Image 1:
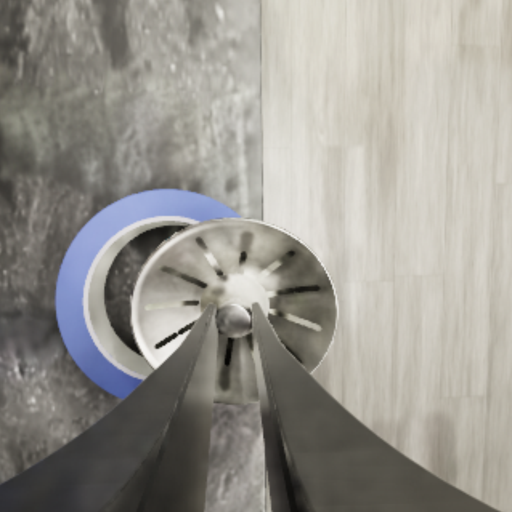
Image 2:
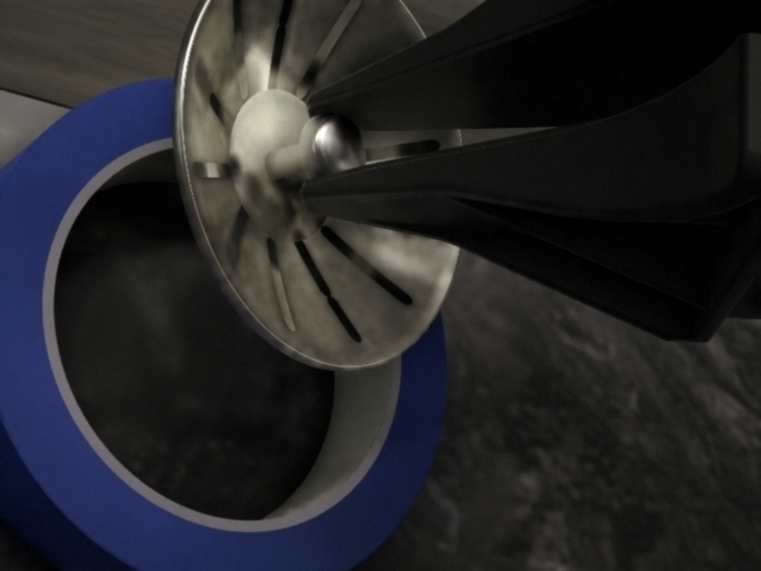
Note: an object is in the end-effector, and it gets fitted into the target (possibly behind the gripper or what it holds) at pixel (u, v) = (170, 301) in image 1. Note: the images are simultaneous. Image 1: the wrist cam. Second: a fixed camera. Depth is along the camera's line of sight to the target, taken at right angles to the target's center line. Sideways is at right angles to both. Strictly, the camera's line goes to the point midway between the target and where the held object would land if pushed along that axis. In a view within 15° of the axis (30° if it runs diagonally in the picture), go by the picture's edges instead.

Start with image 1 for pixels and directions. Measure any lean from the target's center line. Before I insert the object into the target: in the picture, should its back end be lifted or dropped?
Lifted
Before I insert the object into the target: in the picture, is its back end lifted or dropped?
Dropped
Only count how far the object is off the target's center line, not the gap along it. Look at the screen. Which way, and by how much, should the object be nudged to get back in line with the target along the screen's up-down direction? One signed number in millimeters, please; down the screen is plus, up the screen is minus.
+1 mm
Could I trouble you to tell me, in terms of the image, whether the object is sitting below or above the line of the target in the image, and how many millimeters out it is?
Above, 1 mm
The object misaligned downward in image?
No
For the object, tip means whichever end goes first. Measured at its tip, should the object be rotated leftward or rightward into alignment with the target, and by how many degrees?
Leftward, 5°
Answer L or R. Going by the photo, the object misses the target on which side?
R
